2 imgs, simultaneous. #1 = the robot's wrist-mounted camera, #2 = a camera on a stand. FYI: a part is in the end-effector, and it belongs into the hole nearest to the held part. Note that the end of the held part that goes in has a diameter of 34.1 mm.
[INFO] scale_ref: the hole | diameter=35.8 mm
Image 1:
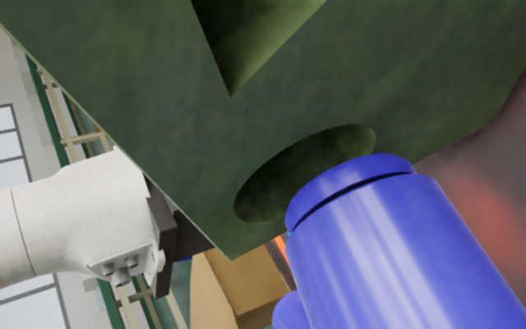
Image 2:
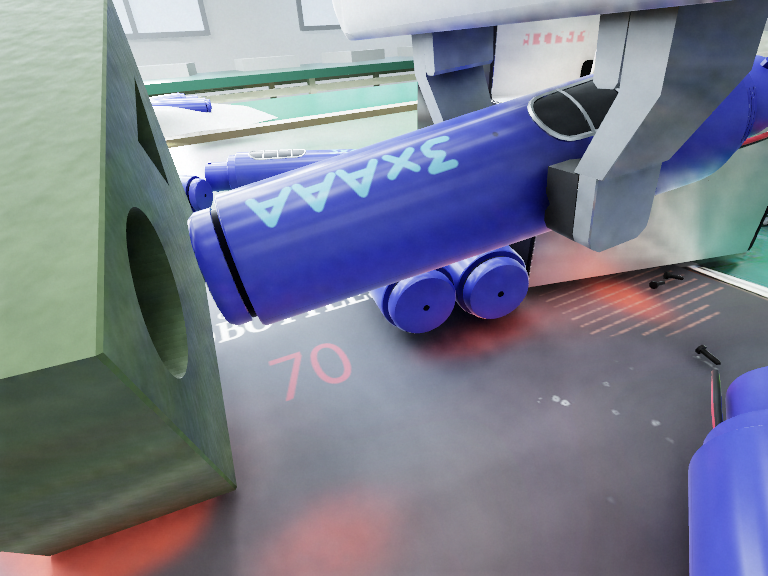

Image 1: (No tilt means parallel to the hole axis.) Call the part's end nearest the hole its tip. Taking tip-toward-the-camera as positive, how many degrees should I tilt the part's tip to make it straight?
5 degrees
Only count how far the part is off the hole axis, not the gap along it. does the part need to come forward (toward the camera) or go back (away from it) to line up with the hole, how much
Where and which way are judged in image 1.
back, 5.9 mm
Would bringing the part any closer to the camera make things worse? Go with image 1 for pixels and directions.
Yes
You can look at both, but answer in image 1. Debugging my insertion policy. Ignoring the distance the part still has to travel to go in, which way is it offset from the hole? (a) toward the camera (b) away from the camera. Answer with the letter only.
a
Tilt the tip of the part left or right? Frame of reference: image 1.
Left
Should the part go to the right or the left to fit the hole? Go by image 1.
It should go to the left.
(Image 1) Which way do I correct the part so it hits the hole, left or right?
left
